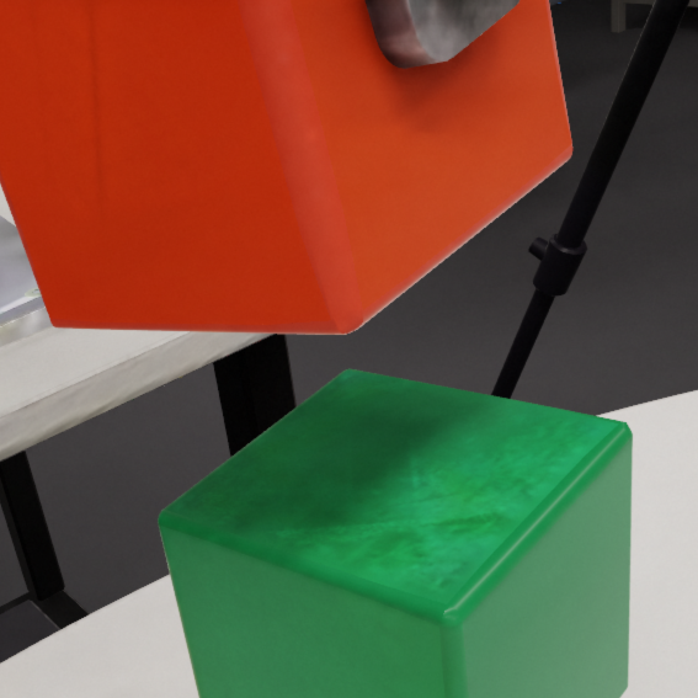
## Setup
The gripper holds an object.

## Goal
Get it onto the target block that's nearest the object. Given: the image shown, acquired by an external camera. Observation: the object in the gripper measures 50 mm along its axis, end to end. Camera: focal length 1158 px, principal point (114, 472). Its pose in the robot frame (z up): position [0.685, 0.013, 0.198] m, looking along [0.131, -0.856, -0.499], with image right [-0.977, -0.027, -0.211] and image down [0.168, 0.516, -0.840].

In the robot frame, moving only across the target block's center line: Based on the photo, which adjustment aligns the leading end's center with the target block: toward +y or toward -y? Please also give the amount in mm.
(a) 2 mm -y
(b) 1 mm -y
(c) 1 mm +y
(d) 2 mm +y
a
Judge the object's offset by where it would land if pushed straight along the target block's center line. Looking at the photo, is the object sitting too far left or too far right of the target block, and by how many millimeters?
Too far left, 7 mm
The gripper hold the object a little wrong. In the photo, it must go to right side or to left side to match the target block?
Right side
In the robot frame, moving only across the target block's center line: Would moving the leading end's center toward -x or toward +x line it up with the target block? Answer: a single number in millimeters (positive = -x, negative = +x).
8
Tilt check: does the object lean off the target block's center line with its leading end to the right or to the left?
right
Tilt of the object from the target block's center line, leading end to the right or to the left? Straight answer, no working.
right
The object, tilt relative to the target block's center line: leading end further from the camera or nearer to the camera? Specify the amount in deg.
4° nearer
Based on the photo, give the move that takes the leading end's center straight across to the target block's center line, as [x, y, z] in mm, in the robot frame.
[-7.6, -2.1, 0.0]
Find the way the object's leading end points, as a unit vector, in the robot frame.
[-0.12, 0.07, -0.99]
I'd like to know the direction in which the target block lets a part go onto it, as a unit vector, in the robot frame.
[0.00, 0.00, -1.00]
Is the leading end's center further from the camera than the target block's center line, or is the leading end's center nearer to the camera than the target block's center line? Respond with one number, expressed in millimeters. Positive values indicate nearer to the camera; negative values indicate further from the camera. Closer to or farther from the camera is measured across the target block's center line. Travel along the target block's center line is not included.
3
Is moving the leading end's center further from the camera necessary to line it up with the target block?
yes
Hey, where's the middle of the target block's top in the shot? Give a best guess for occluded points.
(388, 467)
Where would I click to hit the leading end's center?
(304, 247)
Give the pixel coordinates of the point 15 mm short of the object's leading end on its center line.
(273, 132)
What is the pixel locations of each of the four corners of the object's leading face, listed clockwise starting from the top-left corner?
(45, 332), (272, 186), (583, 156), (354, 341)
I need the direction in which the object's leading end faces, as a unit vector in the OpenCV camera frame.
[0.33, 0.85, 0.42]
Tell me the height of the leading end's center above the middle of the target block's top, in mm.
36
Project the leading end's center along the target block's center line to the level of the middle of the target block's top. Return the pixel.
(337, 483)
